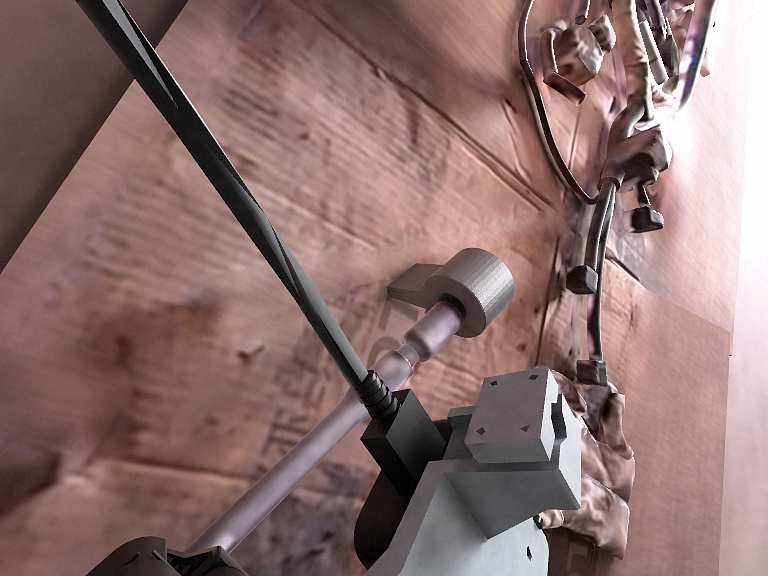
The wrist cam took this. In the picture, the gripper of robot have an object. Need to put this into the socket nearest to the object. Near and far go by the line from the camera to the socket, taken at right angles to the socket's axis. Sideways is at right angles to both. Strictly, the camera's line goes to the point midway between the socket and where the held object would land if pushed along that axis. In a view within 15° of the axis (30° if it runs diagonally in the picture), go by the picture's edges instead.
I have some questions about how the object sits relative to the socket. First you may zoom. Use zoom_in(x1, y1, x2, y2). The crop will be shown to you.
zoom_in(390, 260, 510, 380)
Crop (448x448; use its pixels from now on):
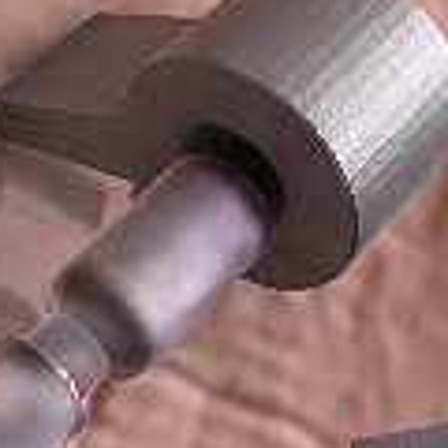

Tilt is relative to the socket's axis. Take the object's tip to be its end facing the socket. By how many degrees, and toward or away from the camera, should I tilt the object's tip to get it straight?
4.8 degrees, away from the camera.

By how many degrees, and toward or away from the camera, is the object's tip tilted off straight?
4.8 degrees, toward the camera.

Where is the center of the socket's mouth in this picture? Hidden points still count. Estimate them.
[230, 178]

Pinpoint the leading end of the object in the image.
[225, 200]

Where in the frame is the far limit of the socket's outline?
[203, 205]

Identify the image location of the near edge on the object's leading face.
[250, 177]

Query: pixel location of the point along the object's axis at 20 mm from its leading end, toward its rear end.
[135, 287]

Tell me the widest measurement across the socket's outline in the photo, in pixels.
131

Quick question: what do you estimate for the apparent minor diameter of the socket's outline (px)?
77

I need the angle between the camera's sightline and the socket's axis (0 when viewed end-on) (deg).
53.3

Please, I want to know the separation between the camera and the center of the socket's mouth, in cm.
20.4 cm

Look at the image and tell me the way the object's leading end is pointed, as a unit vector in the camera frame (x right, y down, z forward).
[0.70, -0.57, 0.44]

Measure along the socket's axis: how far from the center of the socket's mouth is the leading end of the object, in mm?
3.5 mm

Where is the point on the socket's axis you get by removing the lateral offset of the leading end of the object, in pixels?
[216, 192]
